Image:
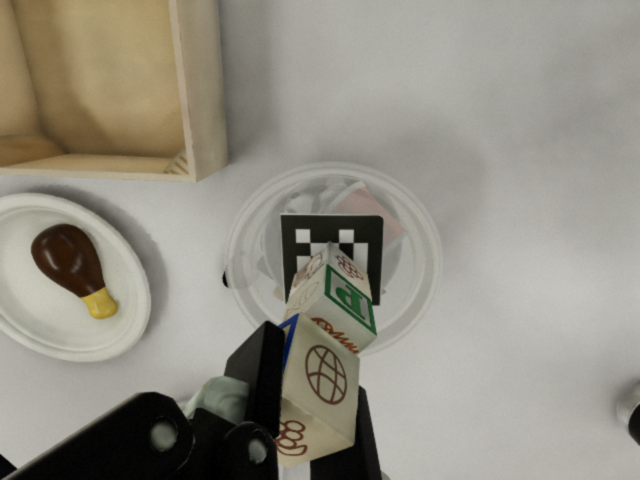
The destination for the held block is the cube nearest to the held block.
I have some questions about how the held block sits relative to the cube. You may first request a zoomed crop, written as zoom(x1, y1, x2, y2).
zoom(180, 190, 440, 450)
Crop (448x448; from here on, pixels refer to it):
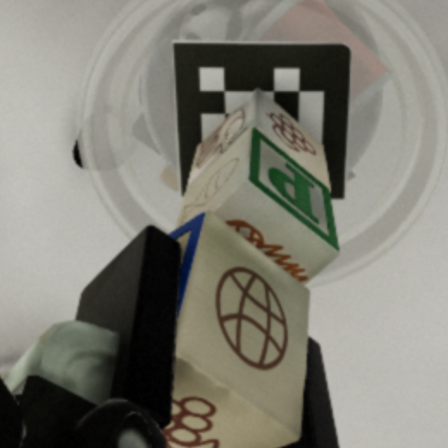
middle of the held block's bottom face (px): (210, 278)
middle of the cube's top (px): (253, 256)
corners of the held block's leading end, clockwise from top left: (113, 267), (207, 206), (312, 290), (213, 338)
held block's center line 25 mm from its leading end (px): (184, 397)
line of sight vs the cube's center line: 37°
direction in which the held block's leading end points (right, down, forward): [0.14, -0.56, 0.82]
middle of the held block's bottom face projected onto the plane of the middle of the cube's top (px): (217, 230)

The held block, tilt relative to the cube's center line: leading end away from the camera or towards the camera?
towards

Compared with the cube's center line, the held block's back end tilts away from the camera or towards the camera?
away

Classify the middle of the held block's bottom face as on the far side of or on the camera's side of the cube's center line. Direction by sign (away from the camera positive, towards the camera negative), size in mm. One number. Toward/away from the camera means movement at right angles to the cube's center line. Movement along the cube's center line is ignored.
-6.3

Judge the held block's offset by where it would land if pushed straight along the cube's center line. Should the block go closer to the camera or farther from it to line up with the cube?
Farther

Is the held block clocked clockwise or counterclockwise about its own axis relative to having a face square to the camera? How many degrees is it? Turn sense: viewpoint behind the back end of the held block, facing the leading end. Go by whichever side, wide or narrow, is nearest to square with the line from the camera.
clockwise, 35°

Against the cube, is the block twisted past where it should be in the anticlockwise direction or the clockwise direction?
clockwise

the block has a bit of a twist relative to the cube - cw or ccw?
cw

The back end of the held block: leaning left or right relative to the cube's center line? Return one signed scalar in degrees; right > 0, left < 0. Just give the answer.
-4

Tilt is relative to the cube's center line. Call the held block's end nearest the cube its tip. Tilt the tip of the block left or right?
Left

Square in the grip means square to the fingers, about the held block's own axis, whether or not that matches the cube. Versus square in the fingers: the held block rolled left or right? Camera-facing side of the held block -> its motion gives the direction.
right
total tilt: 14°
